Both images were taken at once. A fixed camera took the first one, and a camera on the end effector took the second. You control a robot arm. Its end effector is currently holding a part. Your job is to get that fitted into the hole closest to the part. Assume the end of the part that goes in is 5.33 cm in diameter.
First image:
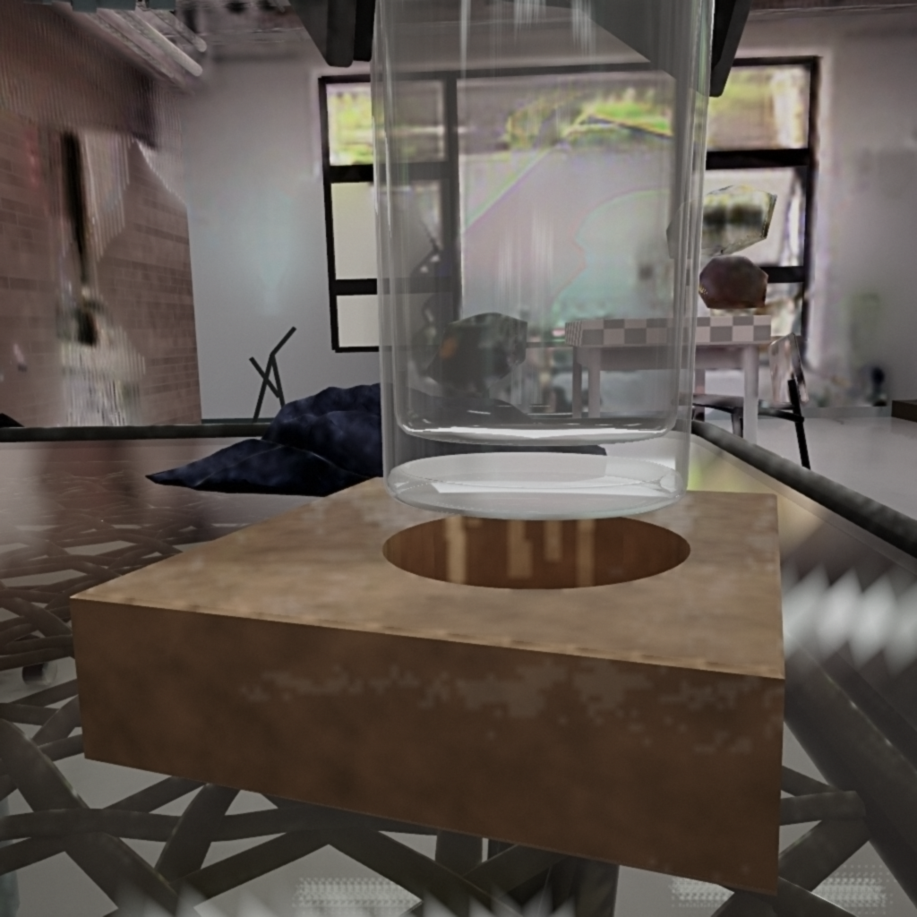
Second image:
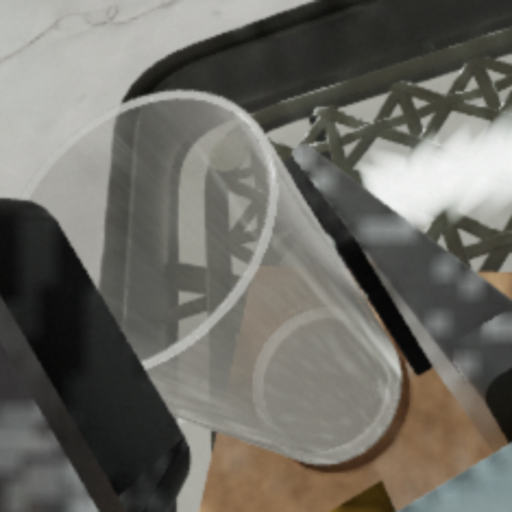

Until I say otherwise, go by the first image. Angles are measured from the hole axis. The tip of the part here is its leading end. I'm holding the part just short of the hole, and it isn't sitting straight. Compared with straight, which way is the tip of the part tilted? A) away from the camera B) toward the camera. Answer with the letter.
B
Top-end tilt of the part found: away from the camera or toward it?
The top end is tilted 2° away from the camera.
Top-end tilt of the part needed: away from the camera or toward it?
The top end needs tilting 2° toward the camera.
